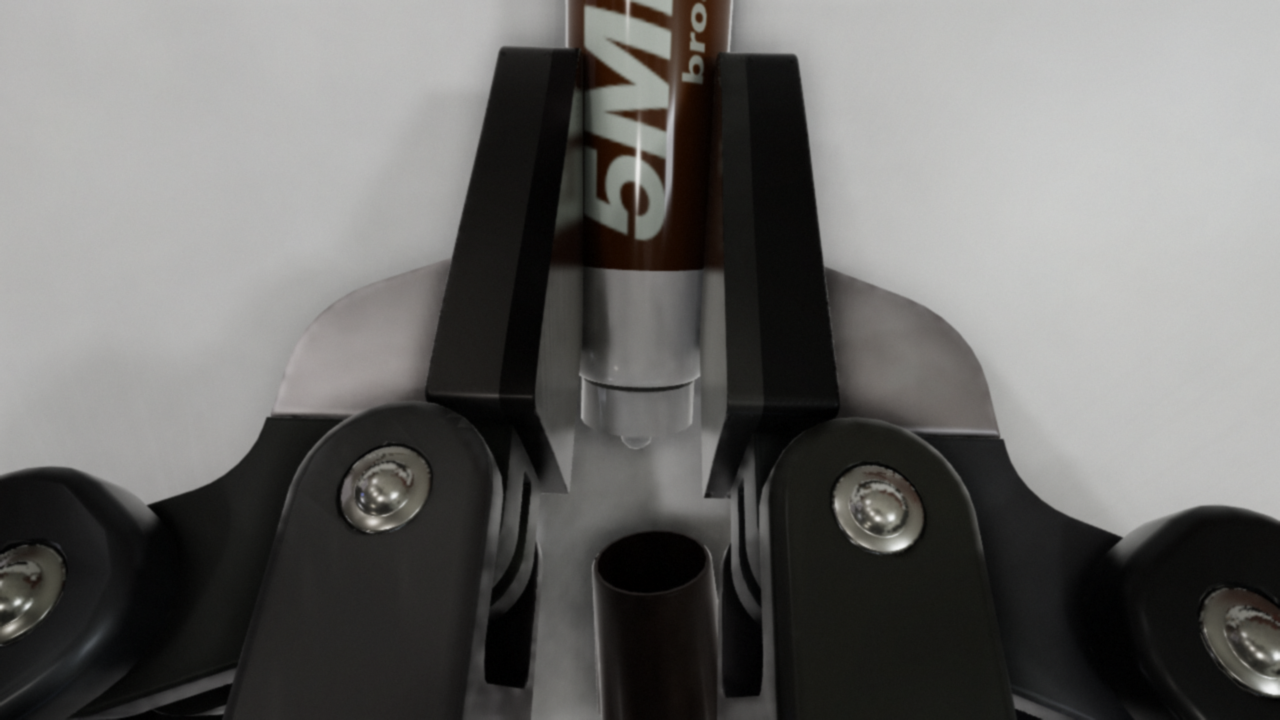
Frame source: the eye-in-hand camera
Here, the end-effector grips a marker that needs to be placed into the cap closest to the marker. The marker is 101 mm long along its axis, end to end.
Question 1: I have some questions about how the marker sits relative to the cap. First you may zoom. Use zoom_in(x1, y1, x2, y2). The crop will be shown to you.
zoom_in(270, 10, 980, 720)
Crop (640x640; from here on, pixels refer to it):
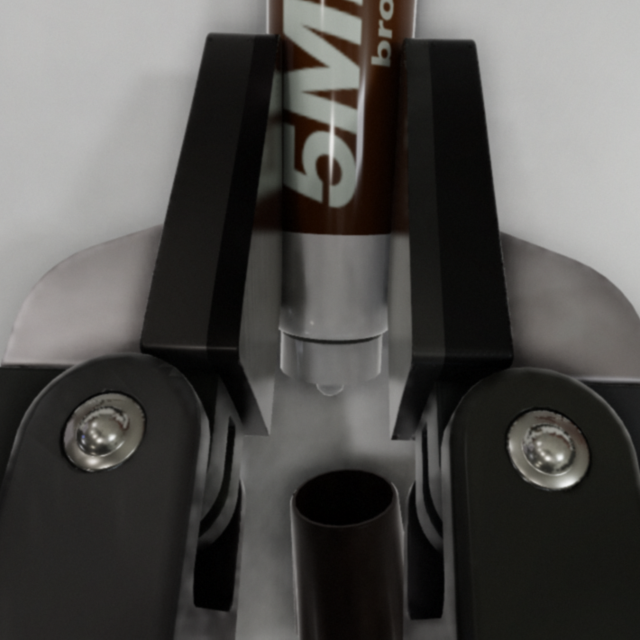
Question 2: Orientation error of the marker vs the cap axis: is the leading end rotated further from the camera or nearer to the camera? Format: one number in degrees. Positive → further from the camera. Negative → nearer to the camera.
0
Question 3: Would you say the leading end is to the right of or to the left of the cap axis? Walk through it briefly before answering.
Leading end at [330, 394], cap at [343, 495]
Gap along the axis ≈ 16.9 mm
Pushed straight in, it lands at [340, 504]
Its miss has a component of 4.2 px to the left
Scale that way ≈ 6.88 px/mm
Offset = 4.2 / 6.88 = 0.6 mm
So: Left
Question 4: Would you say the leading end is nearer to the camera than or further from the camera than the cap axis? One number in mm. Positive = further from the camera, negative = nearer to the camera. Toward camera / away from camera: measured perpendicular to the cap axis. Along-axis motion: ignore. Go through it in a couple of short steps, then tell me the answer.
Leading end at [330, 394], cap at [343, 495]
Gap along the axis ≈ 16.9 mm
Pushed straight in, it lands at [340, 504]
Its miss has a component of 8.1 px nearer to the camera
Scale that way ≈ 3.89 px/mm
Offset = 8.1 / 3.89 = 2.1 mm
So: -2.1
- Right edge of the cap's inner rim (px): [393, 490]
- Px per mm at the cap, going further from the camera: 3.8
